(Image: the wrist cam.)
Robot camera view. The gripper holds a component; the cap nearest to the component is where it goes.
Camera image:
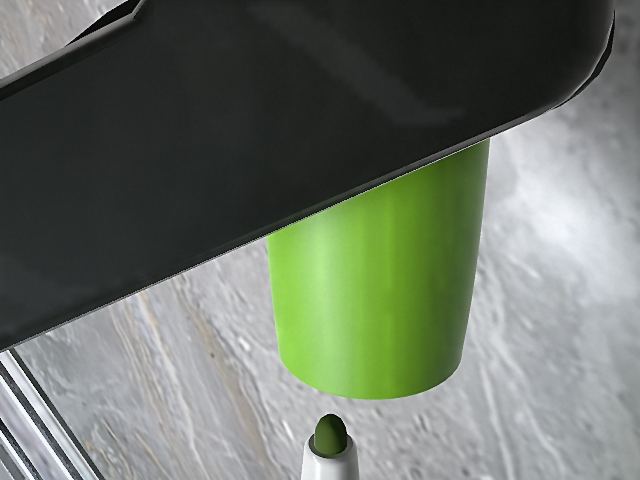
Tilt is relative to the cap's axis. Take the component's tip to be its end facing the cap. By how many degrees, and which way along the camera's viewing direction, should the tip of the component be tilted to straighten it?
2° away from the camera
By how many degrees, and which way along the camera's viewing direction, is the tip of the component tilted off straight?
2° toward the camera
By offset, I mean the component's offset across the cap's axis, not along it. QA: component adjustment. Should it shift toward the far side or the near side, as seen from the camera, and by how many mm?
Near side, 8 mm
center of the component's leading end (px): (330, 416)
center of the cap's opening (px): (369, 346)
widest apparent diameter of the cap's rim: 161 px
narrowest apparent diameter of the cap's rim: 85 px
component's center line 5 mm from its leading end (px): (330, 466)
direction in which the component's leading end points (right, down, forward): [0.00, -0.90, -0.44]
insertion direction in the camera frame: [-0.01, -0.92, -0.40]
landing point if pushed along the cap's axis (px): (330, 282)
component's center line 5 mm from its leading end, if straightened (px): (331, 468)
